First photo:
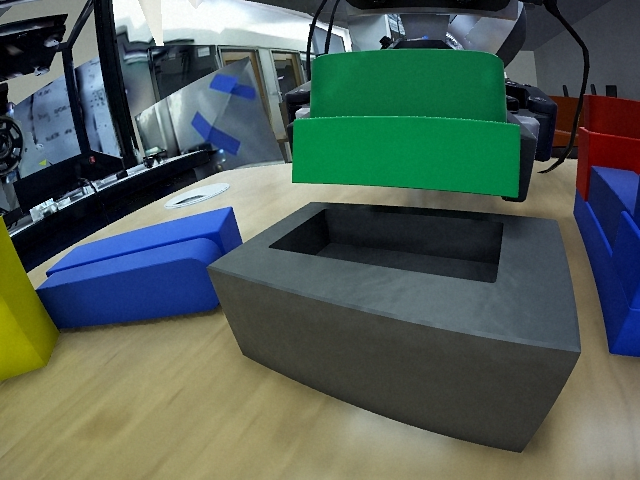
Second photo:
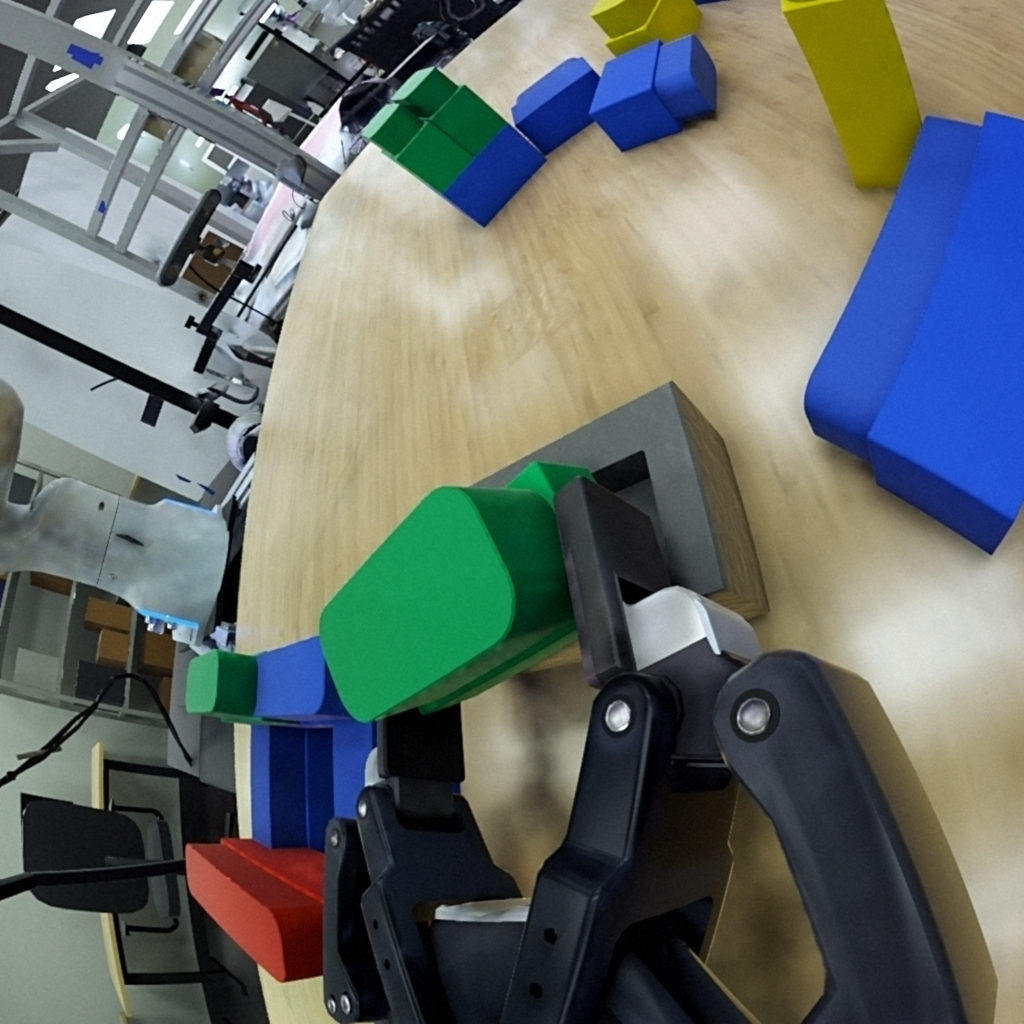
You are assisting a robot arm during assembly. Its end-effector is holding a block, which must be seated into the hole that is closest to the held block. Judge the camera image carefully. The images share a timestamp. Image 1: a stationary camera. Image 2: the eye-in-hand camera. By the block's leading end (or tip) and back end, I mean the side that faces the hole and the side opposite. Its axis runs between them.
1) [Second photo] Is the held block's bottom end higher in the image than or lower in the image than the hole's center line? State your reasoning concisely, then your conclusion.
Leading end at (523, 596), hole at (549, 550)
Gap along the axis ≈ 9.9 mm
Pushed straight in, it lands at (549, 602)
Its miss has a component of 49.9 px down in the image
Scale that way ≈ 3.86 px/mm
Offset = 49.9 / 3.86 = 12.9 mm
Answer: Lower
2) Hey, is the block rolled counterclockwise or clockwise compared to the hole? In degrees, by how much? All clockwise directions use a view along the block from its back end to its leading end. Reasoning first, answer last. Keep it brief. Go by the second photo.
Across its leading end, its midline runs from (496, 541) to (552, 653)
Matched to the hole, that would run from (506, 535) to (541, 658)
So it's rolled about 13° counterclockwise
Answer: Counterclockwise, 13°
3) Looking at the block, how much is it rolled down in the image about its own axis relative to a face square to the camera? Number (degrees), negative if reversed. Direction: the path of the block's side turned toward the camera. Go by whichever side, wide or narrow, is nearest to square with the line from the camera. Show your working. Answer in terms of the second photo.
Across its leading end, its midline runs from (496, 541) to (552, 653)
Square to the camera, that would run from (510, 533) to (537, 658)
So it's rolled about 18° up in the image
Answer: -18
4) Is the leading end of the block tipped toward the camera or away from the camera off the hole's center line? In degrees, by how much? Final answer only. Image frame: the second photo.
Away, 7°
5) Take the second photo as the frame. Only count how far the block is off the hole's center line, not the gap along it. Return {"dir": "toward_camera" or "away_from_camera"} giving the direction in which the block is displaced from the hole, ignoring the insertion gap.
{"dir": "toward_camera"}
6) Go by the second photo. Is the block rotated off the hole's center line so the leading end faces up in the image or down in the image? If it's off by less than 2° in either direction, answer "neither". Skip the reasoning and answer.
Up
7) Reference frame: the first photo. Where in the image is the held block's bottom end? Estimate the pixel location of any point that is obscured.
(405, 187)
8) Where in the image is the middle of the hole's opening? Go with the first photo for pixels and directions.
(386, 235)
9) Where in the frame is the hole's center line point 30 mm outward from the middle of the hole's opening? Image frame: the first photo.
(374, 128)
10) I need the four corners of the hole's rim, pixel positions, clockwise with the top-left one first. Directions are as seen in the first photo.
(266, 247), (324, 208), (503, 222), (495, 283)
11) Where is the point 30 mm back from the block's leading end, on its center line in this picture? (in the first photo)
(407, 93)
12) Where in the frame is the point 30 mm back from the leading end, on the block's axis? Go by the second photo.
(430, 615)
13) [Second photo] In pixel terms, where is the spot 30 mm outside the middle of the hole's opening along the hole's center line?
(466, 518)
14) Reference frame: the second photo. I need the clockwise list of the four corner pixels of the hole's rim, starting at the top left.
(462, 532), (644, 448), (670, 573), (467, 634)
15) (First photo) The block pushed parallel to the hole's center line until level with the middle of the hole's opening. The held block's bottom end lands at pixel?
(408, 217)
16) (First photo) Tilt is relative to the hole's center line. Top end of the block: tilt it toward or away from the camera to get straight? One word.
toward
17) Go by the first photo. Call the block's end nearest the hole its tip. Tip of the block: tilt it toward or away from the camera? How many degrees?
Away, 16°
